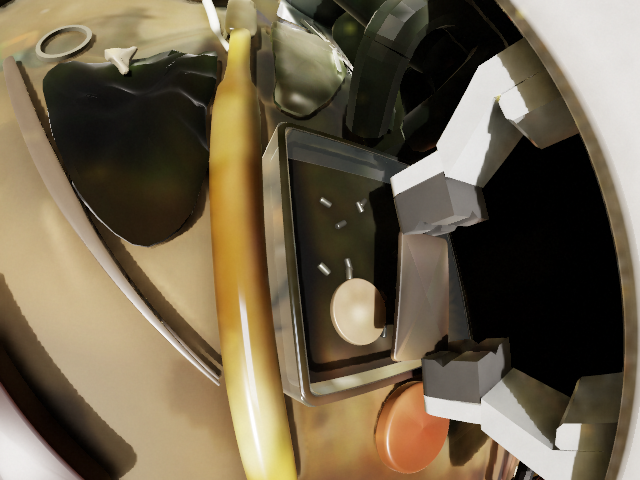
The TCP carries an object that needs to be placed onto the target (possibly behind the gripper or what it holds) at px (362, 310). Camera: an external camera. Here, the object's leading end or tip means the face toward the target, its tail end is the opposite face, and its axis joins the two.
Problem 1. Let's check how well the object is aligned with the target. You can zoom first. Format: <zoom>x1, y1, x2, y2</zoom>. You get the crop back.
<zoom>310, 180, 500, 370</zoom>
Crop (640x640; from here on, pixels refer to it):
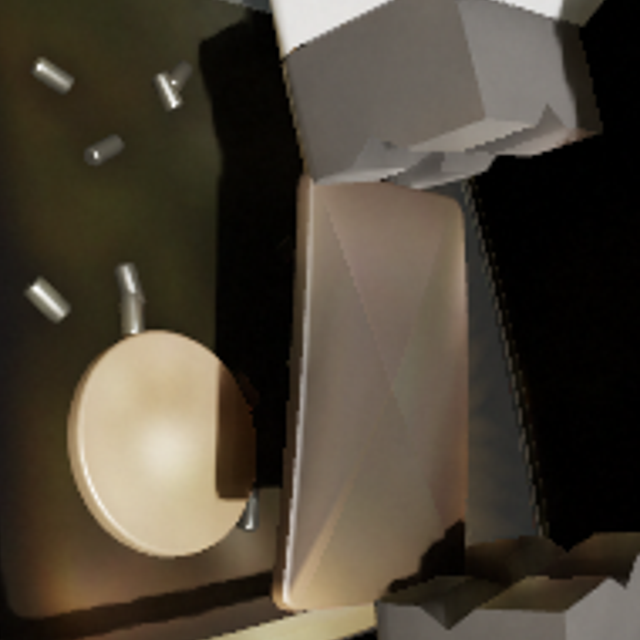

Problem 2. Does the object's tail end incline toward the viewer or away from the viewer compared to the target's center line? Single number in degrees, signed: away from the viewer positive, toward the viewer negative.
-14

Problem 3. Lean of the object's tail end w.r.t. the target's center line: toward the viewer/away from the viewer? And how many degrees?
Toward, 14 deg

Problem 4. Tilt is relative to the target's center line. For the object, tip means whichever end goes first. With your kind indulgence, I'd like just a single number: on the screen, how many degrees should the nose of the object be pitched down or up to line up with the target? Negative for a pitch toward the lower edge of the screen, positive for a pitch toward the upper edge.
-5°

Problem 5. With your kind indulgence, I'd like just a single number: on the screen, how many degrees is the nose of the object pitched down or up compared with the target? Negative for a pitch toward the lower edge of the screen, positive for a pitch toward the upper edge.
+5°

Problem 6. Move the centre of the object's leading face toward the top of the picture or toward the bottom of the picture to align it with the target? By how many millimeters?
0 mm

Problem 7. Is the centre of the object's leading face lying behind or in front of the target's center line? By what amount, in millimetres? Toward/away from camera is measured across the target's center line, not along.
Behind, 2 mm

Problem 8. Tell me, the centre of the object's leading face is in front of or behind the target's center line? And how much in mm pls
Behind, 2 mm
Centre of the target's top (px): [175, 440]
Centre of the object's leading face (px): [371, 388]
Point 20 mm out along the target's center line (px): [349, 395]
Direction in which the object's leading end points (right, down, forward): [-0.31, 0.24, 0.92]
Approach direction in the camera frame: [-0.51, 0.34, 0.79]
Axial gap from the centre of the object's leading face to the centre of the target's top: 21 mm
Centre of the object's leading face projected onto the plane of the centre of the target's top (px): [191, 435]
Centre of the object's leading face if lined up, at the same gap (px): [355, 394]
